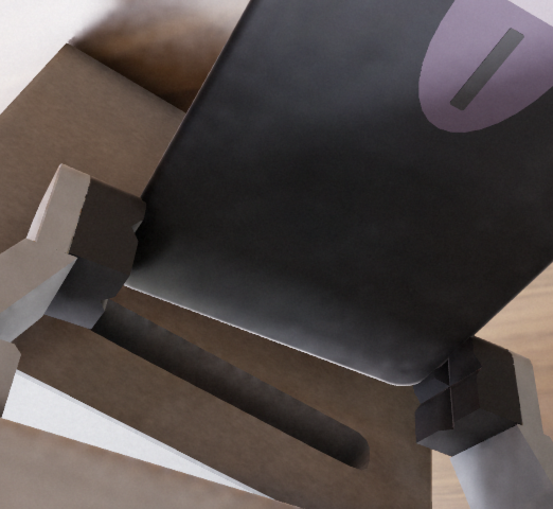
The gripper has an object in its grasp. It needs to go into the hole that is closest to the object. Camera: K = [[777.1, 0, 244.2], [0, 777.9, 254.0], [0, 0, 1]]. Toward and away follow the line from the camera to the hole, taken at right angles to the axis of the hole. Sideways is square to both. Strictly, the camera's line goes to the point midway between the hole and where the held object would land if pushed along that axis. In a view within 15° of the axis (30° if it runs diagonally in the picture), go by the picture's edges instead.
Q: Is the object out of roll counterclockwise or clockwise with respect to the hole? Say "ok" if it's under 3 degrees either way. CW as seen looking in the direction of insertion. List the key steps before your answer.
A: Across its leading end, its midline runs from [110, 276] to [403, 384]
Matched to the hole, that would run from [118, 255] to [405, 407]
So it's rolled about 11° counterclockwise
So: counterclockwise

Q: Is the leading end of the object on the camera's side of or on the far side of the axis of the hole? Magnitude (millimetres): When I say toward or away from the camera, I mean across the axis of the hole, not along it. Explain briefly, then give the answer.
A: Leading end at [266, 334], hole at [223, 380]
Gap along the axis ≈ 19.5 mm
Pushed straight in, it lands at [218, 389]
Its miss has a component of 10.1 px towards the camera
Scale that way ≈ 3.55 px/mm
Offset = 10.1 / 3.55 = 2.8 mm
So: 2.8 mm to the camera's side

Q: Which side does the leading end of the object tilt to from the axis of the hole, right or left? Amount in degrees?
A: 1 degree right

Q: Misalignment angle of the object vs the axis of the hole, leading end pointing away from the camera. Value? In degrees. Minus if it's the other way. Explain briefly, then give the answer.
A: Leading end at [266, 334]
50 mm back along its center line: [429, 134]
If it were straight, that would be at [434, 141]
The difference has a component of 2.2 px away from the camera
At about 2.64 px/mm, that's 2.2 / 2.64 = 0.8 mm
Its back end leans asin(0.8 / 50) = 1° that way, so its leading end points towards the camera
So: -1
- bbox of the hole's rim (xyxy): [64, 287, 369, 469]
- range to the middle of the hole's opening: 16.2 cm
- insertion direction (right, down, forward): [-0.48, 0.63, 0.61]
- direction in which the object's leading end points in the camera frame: [-0.47, 0.66, 0.59]
